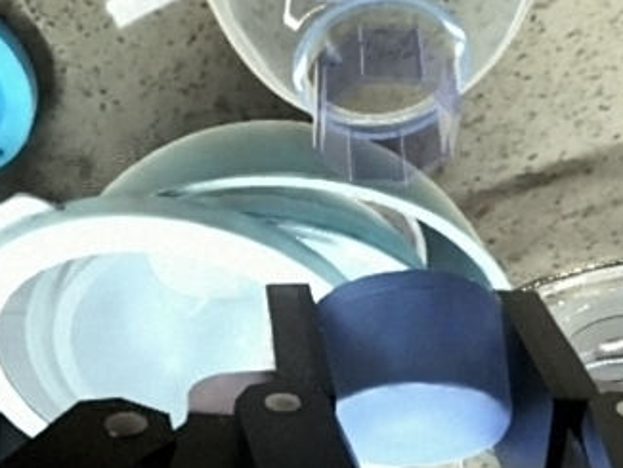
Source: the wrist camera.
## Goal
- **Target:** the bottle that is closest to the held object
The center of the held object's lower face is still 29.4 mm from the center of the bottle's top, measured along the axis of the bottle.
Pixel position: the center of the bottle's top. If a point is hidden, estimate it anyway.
(385, 134)
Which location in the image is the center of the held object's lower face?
(401, 322)
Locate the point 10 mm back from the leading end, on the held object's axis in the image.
(406, 378)
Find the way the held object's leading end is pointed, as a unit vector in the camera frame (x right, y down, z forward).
[0.04, -0.85, 0.53]
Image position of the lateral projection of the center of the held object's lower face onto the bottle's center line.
(395, 264)
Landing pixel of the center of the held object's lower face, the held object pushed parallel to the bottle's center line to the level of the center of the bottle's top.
(391, 193)
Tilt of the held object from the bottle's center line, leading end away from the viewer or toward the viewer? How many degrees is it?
9° toward
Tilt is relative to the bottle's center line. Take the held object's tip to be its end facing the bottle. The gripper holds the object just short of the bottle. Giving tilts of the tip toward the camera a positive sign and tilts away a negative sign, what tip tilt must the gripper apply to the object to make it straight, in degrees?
-9°
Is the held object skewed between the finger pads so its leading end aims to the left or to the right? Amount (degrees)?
1° right
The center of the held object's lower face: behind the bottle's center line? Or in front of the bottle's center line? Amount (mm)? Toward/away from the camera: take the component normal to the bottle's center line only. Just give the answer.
13.4 mm behind
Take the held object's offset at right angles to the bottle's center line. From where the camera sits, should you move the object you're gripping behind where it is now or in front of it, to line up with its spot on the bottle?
In front
